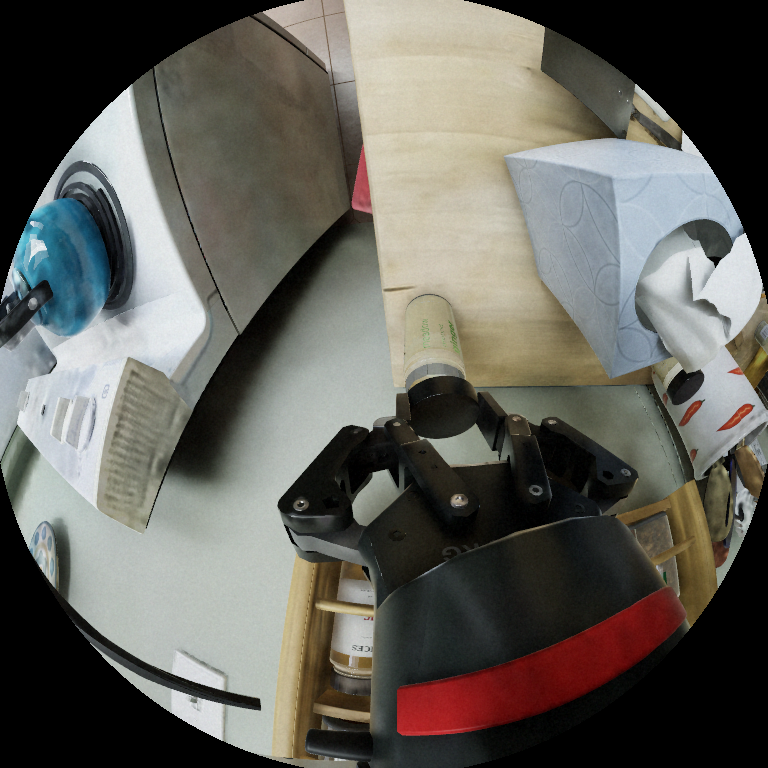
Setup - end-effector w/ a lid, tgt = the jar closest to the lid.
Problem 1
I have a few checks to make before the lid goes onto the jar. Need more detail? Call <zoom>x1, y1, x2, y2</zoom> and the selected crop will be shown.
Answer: <zoom>390, 330, 520, 460</zoom>
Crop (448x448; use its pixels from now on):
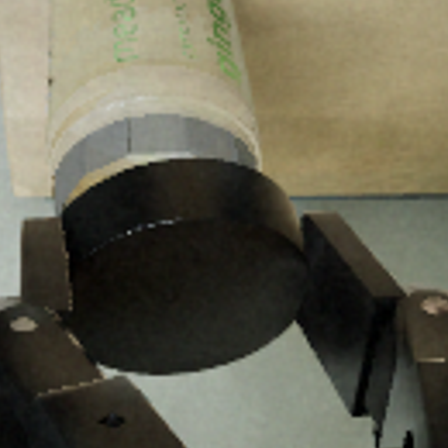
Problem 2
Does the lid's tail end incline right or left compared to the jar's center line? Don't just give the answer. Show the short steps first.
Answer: Leading end at (173, 247)
10 mm back along its center line: (180, 289)
If it were straight, that would be at (176, 289)
The difference has a component of 4.0 px right
At about 5.39 px/mm, that's 4.0 / 5.39 = 0.7 mm
Its tail end leans asin(0.7 / 10) = 4° that way, so its leading end points left
=> Right
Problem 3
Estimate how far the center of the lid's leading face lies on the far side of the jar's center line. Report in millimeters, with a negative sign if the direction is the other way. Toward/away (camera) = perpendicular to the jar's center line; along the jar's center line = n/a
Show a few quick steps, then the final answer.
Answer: Leading end at (173, 247), jar at (158, 221)
Gap along the axis ≈ 9.8 mm
Pushed straight on, it lands at (171, 208)
Its miss has a component of 11.4 px towards the camera
Scale that way ≈ 3.25 px/mm
Offset = 11.4 / 3.25 = 3.5 mm
=> -3.5
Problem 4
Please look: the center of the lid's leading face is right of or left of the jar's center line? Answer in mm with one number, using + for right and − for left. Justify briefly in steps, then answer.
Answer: Leading end at (173, 247), jar at (158, 221)
Gap along the axis ≈ 9.8 mm
Pushed straight on, it lands at (171, 208)
Its miss has a component of 13.5 px right
Scale that way ≈ 4.99 px/mm
Offset = 13.5 / 4.99 = 2.7 mm
=> 2.7
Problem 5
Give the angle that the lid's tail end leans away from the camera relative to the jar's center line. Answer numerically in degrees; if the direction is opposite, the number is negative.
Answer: -1
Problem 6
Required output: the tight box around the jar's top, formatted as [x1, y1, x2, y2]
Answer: [54, 147, 262, 282]
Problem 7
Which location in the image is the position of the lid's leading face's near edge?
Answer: (168, 157)
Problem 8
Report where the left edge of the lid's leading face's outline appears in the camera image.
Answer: (47, 262)
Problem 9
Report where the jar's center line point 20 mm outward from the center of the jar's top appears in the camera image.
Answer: (162, 302)
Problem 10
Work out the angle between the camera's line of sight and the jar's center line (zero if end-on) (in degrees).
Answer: 50 deg
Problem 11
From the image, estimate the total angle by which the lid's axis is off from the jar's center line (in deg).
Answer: 4 deg
